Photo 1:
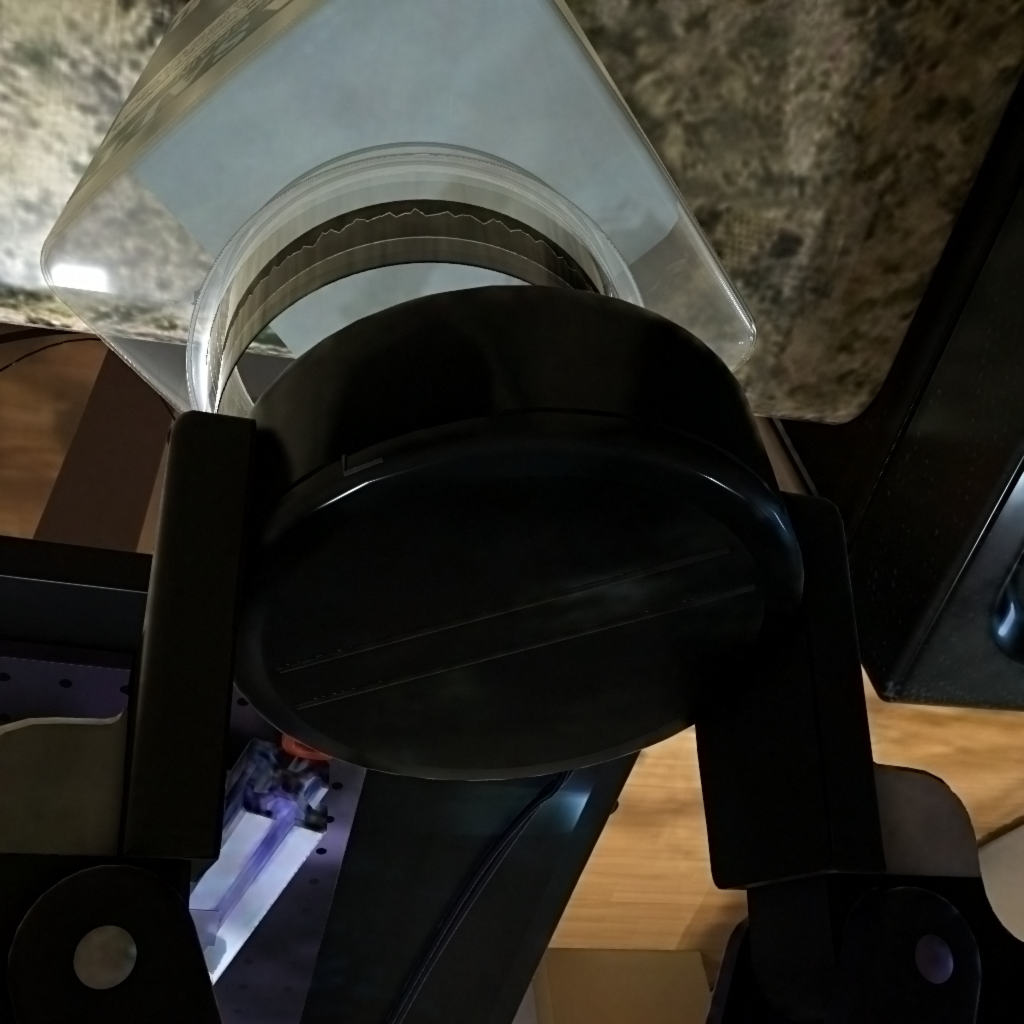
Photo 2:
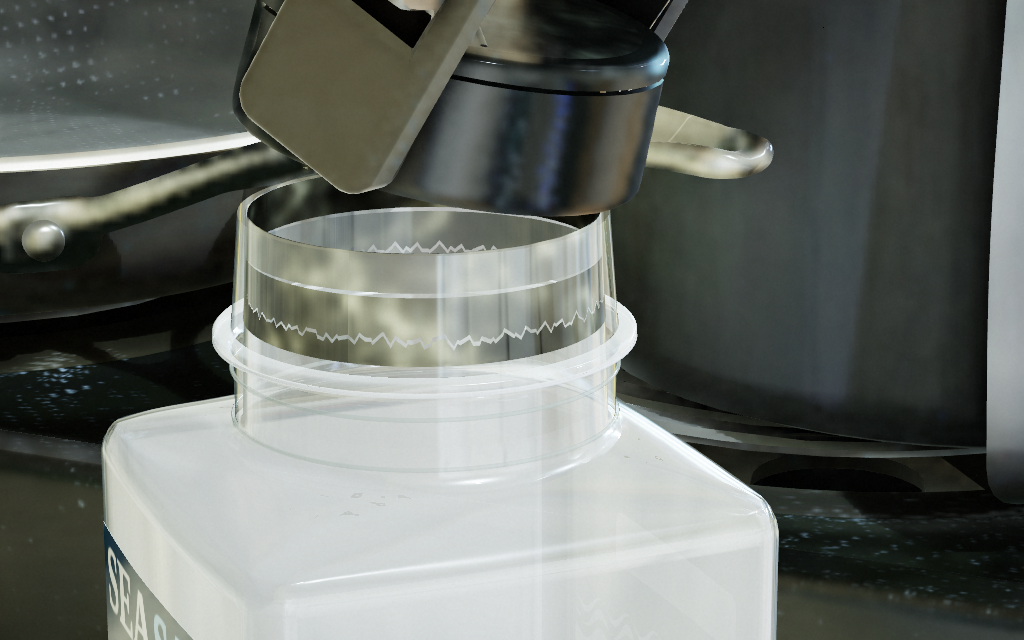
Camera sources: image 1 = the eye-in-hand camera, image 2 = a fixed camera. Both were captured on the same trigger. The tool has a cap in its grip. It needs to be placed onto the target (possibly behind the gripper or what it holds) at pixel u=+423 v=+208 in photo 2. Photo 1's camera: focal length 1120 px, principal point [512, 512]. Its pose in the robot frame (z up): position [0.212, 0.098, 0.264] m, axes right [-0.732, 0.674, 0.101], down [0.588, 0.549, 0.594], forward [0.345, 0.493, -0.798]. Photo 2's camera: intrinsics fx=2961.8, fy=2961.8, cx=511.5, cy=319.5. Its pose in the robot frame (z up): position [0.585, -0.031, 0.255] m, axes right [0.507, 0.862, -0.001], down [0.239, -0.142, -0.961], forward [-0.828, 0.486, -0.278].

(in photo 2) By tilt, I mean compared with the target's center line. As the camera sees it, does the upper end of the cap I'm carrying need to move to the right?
No
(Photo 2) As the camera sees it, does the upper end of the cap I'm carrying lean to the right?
Yes
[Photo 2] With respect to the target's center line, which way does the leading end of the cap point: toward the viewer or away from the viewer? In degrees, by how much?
away, 3°
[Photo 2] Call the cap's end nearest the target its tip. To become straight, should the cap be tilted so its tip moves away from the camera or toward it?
It should be tilted so its tip moves toward the camera.
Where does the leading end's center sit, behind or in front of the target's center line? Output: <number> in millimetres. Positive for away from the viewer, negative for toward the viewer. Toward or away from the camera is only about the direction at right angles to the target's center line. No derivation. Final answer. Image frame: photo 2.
6.5
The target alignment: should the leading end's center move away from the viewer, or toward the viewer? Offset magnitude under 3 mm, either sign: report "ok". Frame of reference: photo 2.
toward
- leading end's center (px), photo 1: [497, 492]
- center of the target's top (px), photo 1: [429, 459]
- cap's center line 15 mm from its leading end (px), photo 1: [511, 607]
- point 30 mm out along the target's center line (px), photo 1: [444, 648]
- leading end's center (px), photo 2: [435, 145]
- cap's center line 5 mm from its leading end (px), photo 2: [443, 109]
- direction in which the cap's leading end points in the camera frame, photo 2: [-0.21, 0.93, 0.31]
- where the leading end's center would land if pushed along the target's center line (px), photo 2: [436, 196]
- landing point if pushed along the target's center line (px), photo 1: [491, 455]
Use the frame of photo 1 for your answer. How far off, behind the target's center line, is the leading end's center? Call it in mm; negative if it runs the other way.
0.5
